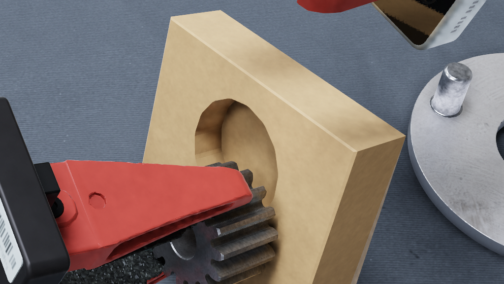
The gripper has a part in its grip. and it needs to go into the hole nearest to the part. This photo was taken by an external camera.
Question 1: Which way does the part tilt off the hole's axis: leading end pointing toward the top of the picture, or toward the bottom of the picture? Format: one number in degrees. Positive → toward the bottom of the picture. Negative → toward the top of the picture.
0.0
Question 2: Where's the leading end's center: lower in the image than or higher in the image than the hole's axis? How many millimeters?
20.2 mm lower
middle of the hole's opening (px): (234, 159)
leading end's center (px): (238, 217)
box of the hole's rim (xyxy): [194, 99, 277, 219]
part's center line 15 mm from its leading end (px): (205, 229)
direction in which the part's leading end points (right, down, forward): [0.74, -0.20, 0.64]
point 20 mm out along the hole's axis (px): (190, 172)
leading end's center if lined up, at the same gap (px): (229, 161)
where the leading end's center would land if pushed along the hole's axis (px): (243, 216)
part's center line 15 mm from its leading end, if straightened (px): (206, 229)
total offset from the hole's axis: 20.7 mm
